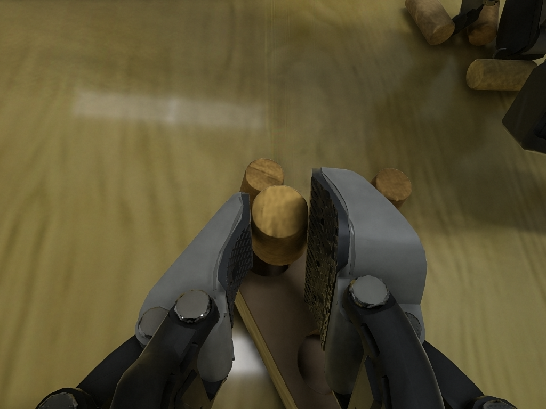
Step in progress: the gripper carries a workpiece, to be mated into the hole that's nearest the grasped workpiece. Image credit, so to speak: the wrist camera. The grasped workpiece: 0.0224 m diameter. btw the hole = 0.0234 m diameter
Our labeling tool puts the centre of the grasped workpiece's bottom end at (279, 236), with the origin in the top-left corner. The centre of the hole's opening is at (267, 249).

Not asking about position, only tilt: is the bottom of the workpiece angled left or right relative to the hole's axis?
right

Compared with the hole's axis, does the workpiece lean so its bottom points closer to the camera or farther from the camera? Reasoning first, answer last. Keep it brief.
Bottom at (279, 236)
30 mm back along its center line: (279, 210)
If it were straight, that would be at (292, 202)
The difference has a component of 11.9 px closer to the camera
At about 2.83 px/mm, that's 11.9 / 2.83 = 4.2 mm
Its top leans asin(4.2 / 30) = 8° that way, so its bottom points farther from the camera
Answer: farther

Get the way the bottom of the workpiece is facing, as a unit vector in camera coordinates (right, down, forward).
[0.01, 0.35, 0.94]

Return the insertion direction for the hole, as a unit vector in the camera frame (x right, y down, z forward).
[-0.13, 0.44, 0.89]

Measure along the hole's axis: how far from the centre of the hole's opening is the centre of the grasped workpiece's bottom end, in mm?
14.8 mm

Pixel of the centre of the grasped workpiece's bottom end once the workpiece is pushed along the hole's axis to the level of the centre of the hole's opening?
(274, 249)
